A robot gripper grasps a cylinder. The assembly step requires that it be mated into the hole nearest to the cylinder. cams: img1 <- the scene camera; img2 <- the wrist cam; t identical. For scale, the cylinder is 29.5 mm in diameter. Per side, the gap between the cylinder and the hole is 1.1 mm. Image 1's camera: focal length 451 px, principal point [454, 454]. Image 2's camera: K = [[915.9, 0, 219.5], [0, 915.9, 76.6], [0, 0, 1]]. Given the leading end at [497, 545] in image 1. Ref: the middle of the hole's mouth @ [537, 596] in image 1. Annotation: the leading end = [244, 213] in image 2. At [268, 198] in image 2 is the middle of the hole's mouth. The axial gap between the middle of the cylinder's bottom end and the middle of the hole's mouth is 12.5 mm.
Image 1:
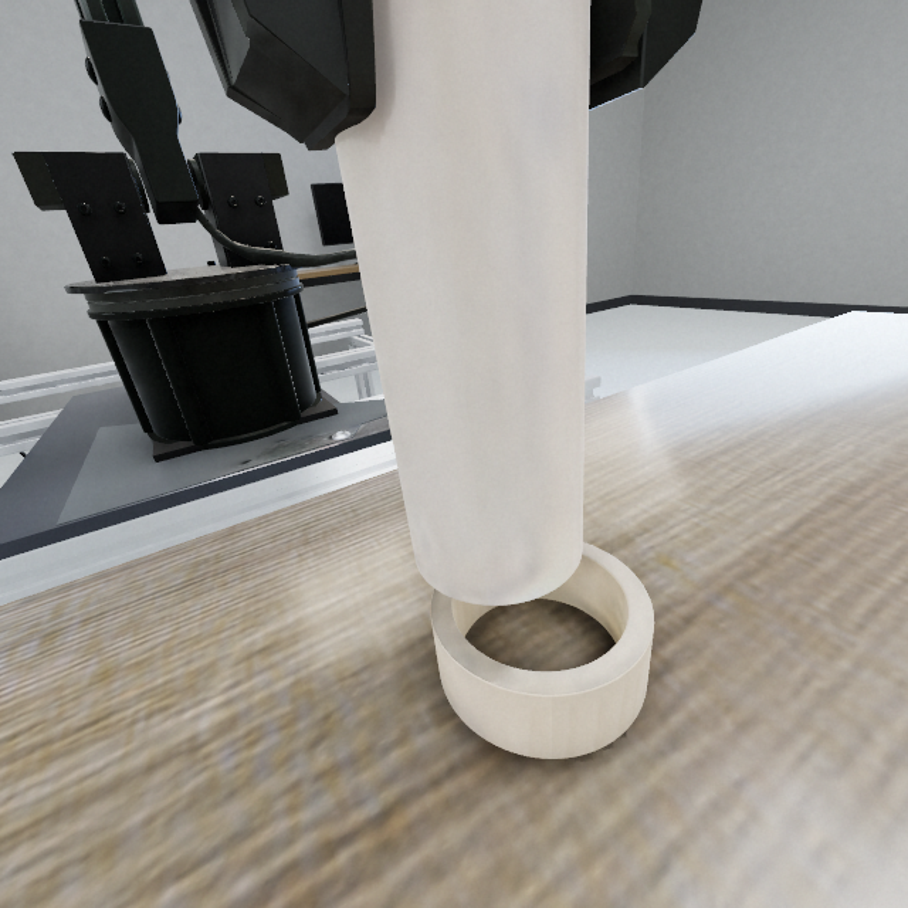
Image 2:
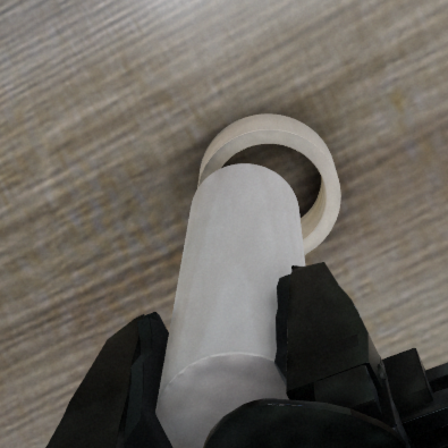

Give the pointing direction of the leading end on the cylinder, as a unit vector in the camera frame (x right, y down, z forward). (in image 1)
[0.11, 0.89, 0.44]

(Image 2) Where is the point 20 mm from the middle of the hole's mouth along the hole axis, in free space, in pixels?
[270, 226]

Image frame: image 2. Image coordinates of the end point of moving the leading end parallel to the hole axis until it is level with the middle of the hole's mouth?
[244, 196]

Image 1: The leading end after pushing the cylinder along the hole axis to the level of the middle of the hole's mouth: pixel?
[500, 599]

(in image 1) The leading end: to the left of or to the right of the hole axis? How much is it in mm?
6.9 mm left

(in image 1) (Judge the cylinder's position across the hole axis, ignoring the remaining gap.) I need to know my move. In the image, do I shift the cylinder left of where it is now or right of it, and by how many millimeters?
Right of it, 6.9 mm

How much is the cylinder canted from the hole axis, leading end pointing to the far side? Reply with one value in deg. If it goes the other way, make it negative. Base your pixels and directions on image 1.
1

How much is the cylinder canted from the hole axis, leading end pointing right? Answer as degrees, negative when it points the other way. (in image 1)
1
